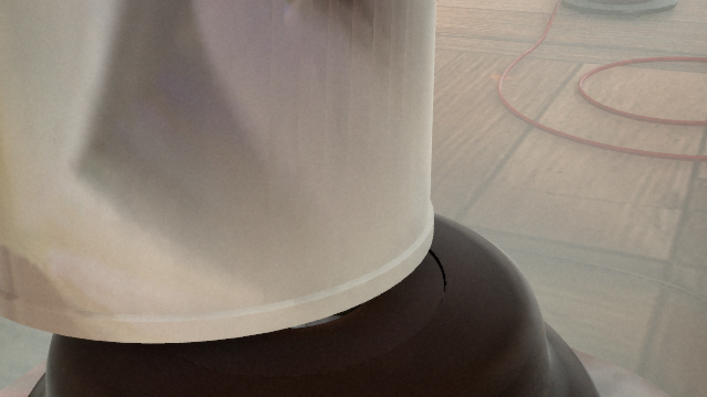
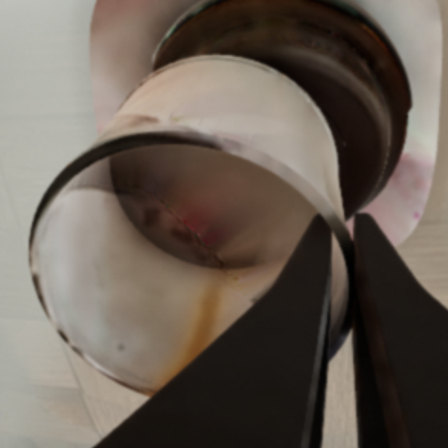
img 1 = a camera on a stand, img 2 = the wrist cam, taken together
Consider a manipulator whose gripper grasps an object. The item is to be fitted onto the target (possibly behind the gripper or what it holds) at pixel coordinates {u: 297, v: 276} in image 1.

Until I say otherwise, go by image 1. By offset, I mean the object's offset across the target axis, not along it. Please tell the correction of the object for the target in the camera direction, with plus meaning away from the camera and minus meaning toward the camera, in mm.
-8 mm
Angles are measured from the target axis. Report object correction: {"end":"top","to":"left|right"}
{"end":"top","to":"left"}
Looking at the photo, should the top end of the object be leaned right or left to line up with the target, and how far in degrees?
Left, 3°
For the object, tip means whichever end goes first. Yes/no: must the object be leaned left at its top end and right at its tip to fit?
yes
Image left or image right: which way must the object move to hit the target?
Image right
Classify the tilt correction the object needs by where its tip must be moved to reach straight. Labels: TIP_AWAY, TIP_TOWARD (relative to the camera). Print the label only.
TIP_AWAY
